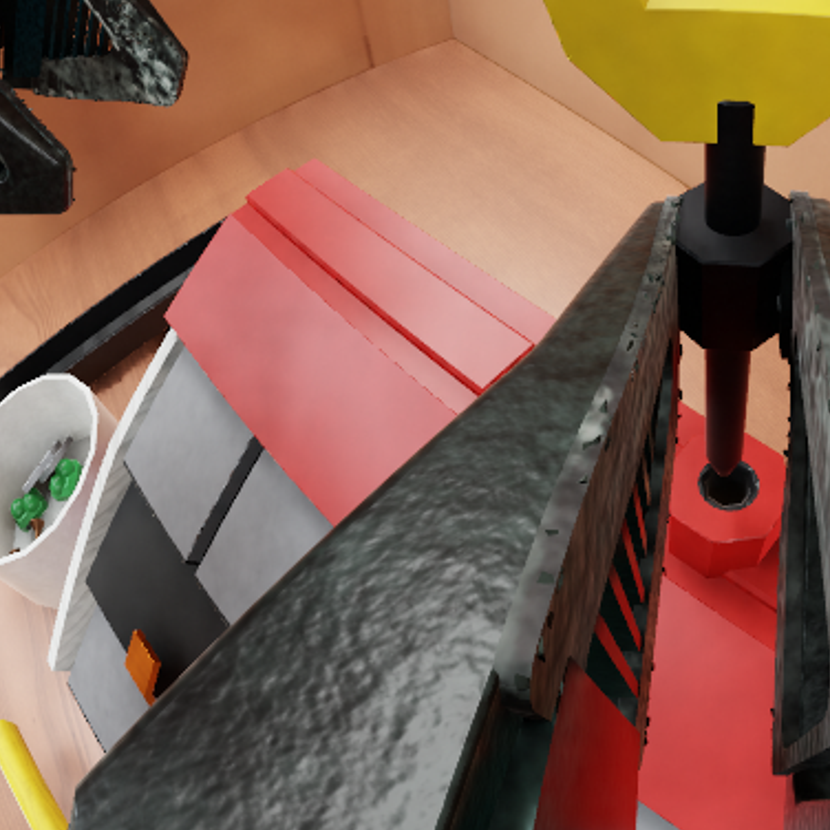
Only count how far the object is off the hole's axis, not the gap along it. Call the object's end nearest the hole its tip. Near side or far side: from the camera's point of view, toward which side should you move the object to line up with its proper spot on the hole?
Far side
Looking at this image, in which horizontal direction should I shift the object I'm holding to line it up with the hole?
To the right.
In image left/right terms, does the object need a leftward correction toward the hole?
No
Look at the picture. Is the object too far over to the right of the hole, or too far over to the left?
left
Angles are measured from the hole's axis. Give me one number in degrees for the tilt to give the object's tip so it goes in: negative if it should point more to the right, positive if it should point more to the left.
+3.7°
